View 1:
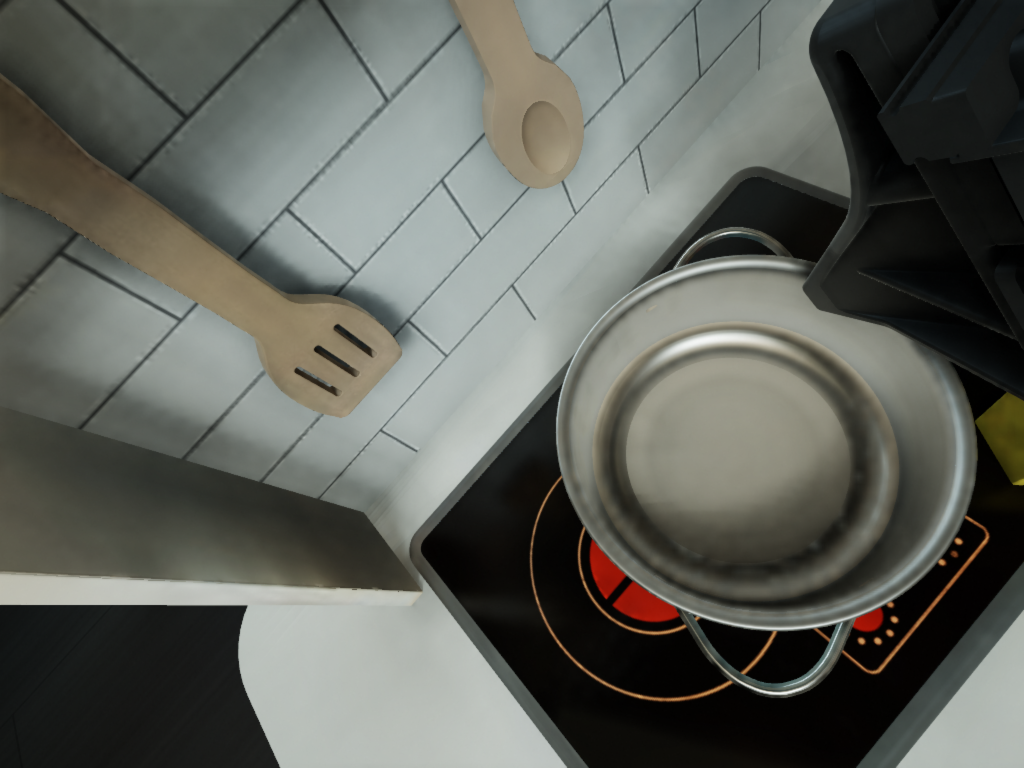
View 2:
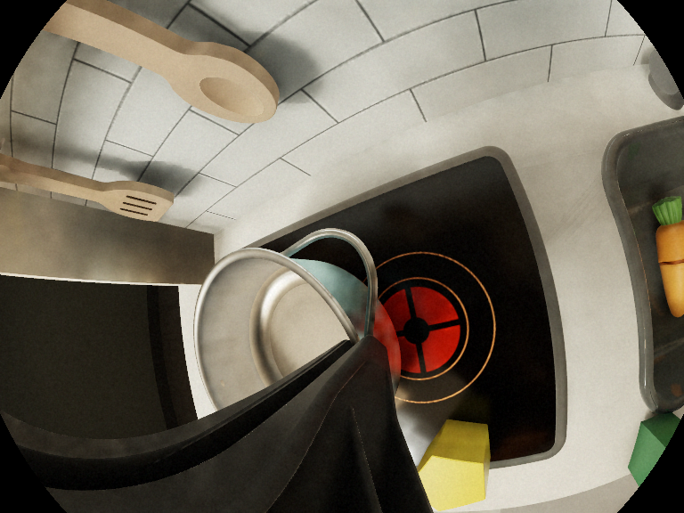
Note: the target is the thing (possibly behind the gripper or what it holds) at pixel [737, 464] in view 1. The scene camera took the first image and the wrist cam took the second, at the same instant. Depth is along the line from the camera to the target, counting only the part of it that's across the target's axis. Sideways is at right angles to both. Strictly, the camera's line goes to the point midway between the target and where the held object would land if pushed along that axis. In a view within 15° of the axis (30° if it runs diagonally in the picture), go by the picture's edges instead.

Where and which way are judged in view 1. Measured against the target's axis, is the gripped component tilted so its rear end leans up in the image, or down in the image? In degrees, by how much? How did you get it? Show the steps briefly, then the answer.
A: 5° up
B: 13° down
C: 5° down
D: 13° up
Leading end at (731, 454)
50 mm back along its center line: (741, 423)
If it were straight, that would be at (727, 413)
The difference has a component of 11.6 px down in the image
At about 2.93 px/mm, that's 11.6 / 2.93 = 4.0 mm
Its rear end leans asin(4.0 / 50) = 5° that way, so its leading end points up in the image
Final answer: C
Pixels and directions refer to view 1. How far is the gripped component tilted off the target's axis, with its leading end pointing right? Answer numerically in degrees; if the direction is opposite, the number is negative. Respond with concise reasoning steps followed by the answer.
Leading end at (731, 454)
50 mm back along its center line: (741, 423)
If it were straight, that would be at (727, 413)
The difference has a component of 12.4 px right
At about 3.31 px/mm, that's 12.4 / 3.31 = 3.7 mm
Its rear end leans asin(3.7 / 50) = 4° that way, so its leading end points left
Final answer: -4
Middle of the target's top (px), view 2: (336, 346)
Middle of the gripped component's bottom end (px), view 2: (318, 349)
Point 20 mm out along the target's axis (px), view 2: (318, 352)
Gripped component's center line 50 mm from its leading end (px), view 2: (258, 376)
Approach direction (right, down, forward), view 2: [0.52, 0.12, 0.85]
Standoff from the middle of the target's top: 17.3 mm
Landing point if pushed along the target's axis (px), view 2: (333, 345)
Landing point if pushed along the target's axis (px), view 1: (732, 465)
